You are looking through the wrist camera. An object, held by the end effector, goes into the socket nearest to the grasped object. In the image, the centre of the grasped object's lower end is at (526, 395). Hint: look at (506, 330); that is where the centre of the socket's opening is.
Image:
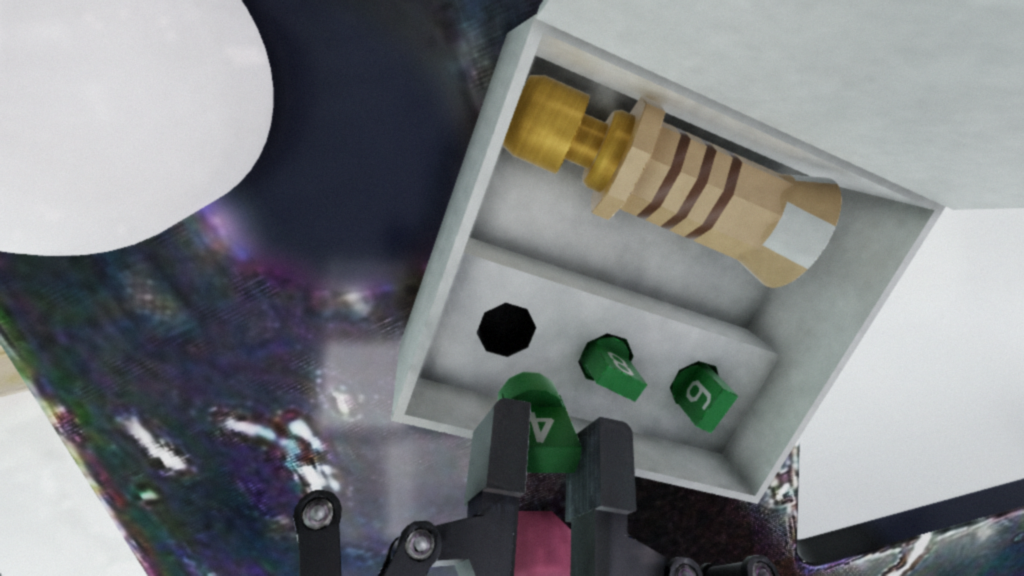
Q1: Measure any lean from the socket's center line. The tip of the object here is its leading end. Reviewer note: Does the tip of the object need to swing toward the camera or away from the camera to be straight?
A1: The tip needs to swing 2° toward the camera.

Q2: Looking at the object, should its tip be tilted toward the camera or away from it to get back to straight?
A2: toward

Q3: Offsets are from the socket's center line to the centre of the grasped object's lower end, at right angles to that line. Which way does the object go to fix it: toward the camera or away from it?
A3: Toward the camera, 4.2 mm.

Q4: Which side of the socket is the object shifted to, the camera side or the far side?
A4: The far side, 4.2 mm.

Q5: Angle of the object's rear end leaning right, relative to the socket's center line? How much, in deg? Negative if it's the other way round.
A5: 0

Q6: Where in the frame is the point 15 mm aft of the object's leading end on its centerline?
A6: (536, 428)

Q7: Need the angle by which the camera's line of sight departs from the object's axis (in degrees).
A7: 32

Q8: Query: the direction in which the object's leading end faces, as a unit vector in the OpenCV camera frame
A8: [-0.13, -0.33, 0.93]

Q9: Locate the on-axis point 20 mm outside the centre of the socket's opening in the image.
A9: (516, 360)

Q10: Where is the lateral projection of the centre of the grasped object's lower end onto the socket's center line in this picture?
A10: (523, 382)

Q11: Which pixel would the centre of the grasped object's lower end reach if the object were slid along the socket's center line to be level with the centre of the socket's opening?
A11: (509, 341)
